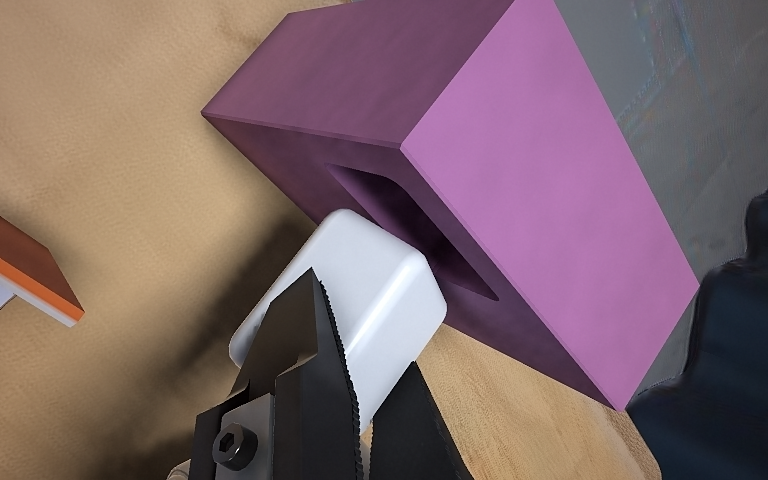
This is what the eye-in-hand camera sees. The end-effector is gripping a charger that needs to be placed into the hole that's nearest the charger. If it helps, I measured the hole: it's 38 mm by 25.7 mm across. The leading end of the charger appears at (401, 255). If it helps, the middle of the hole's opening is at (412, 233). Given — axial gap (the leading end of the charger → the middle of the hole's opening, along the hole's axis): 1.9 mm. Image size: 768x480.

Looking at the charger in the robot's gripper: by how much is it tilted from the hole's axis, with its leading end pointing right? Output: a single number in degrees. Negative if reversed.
0
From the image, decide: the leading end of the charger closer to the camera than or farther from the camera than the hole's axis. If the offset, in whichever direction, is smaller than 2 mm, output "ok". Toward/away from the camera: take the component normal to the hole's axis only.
Farther
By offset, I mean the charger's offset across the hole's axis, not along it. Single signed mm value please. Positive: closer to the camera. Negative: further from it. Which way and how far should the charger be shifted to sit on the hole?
14.3
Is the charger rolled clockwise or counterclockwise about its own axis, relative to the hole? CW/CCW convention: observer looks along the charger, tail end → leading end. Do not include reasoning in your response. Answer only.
Clockwise
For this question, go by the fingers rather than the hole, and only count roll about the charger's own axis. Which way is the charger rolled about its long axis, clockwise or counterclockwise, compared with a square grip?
Clockwise
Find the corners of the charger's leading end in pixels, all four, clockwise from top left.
(342, 198), (428, 250), (452, 304), (380, 259)
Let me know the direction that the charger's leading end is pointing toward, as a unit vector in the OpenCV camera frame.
[0.59, -0.78, 0.21]
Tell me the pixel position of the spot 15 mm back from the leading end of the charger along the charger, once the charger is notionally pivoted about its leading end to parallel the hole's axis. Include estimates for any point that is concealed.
(359, 311)
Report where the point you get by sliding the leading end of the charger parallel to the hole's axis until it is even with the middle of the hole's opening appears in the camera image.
(406, 248)
